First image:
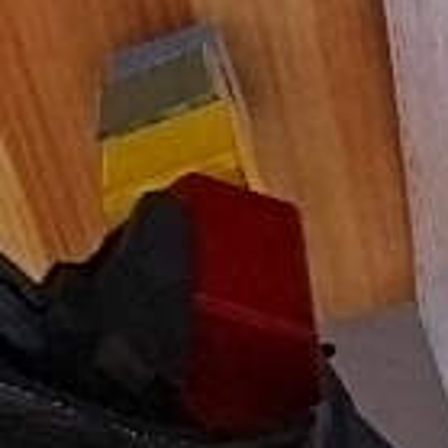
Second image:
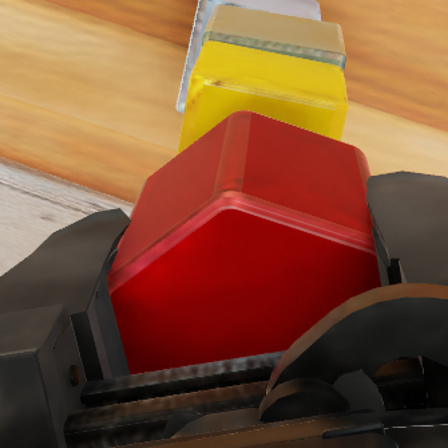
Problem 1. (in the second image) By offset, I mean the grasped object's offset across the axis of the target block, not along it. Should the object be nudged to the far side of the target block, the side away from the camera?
No
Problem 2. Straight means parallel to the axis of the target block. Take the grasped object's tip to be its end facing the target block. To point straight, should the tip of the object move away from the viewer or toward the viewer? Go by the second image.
toward
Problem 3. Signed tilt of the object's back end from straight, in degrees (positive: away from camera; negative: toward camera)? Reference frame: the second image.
-3°
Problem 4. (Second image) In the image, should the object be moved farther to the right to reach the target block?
No
